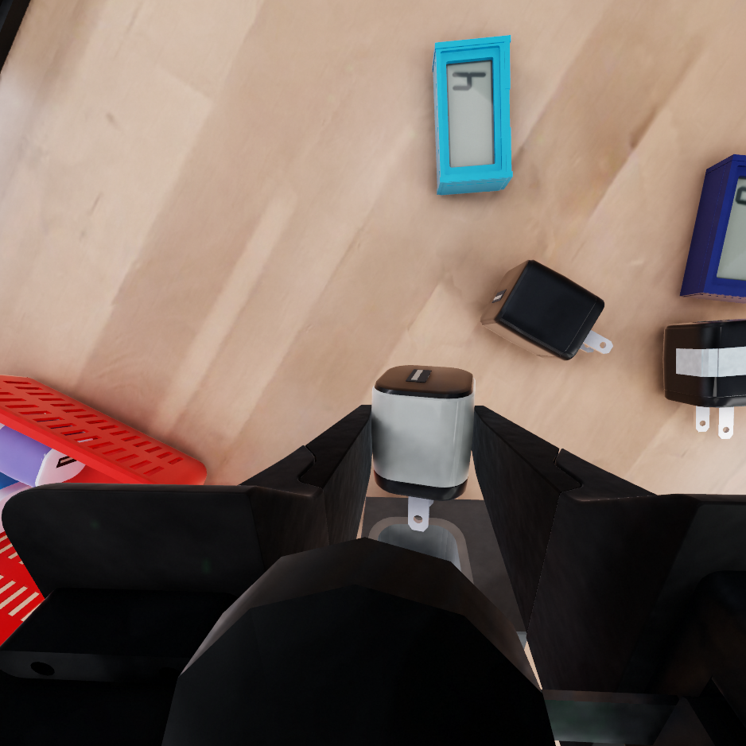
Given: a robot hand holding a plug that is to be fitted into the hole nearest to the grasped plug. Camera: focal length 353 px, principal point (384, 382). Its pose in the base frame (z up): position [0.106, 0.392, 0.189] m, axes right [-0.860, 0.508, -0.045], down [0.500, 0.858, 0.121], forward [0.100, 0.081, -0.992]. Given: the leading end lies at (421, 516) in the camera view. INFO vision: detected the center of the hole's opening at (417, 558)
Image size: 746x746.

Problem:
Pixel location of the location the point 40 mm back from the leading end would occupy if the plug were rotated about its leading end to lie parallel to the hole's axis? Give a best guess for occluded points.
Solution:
(427, 415)
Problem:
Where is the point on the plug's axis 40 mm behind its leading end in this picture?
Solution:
(424, 405)
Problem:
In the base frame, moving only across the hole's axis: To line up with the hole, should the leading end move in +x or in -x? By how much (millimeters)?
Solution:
-x, 1.0 mm
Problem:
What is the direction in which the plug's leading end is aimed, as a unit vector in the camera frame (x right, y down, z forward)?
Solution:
[0.00, 0.96, 0.29]
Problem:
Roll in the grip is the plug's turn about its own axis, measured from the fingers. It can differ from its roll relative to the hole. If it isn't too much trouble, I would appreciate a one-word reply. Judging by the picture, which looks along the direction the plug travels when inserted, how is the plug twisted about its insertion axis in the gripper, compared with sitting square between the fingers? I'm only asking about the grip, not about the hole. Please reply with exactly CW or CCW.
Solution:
CW
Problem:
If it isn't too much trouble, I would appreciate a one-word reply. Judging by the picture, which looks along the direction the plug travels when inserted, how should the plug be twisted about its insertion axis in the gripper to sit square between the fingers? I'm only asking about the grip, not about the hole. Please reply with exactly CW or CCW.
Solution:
CCW
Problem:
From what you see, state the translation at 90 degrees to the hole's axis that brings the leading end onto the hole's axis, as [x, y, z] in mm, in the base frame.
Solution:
[-1.0, -1.6, -5.2]
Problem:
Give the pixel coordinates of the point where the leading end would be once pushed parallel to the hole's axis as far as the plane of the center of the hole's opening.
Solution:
(418, 572)
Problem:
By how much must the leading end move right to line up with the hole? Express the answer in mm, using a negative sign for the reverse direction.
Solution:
-0.5
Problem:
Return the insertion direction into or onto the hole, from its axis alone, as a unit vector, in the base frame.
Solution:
[0.49, 0.81, -0.33]
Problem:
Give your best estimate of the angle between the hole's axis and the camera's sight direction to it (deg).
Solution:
37 degrees
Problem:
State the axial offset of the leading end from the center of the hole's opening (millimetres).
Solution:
28.4 mm
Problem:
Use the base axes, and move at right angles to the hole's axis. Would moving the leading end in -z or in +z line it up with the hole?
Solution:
-z
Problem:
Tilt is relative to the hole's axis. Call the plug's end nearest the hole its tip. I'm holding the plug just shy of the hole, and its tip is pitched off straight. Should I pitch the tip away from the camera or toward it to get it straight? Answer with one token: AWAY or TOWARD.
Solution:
AWAY
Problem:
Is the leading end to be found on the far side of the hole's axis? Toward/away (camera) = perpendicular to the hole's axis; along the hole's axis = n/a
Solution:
no
